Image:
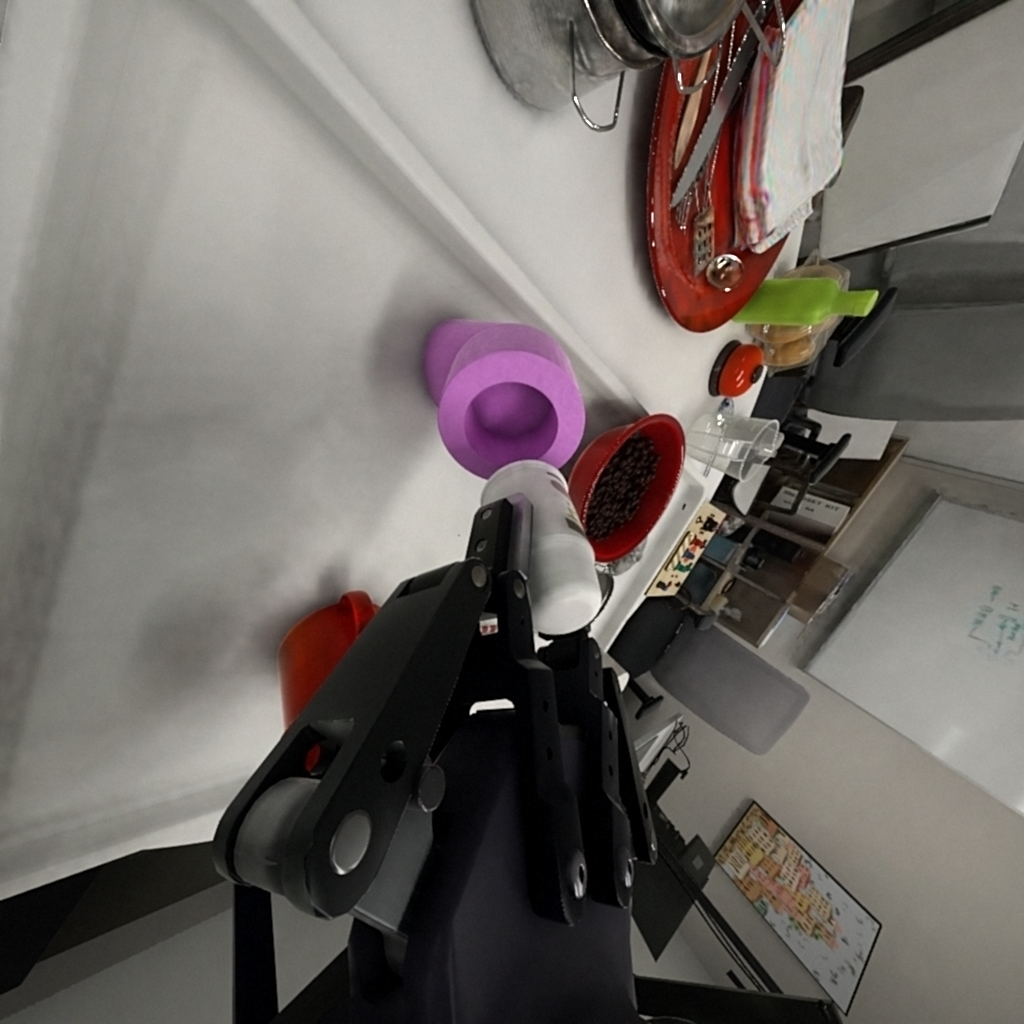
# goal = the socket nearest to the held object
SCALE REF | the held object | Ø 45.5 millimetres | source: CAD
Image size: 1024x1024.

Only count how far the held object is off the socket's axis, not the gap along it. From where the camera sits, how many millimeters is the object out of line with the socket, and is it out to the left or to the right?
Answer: 6 mm, to the right
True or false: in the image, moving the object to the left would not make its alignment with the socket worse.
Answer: True
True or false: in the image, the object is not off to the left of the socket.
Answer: True
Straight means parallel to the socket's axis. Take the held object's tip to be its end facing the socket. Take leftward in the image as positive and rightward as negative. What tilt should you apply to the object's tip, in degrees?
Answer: -11°
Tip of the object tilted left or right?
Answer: Left
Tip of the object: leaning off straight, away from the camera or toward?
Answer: Away
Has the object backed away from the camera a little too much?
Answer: Yes
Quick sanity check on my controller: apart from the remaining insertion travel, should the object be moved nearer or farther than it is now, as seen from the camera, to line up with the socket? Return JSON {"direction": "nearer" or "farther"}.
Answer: {"direction": "nearer"}
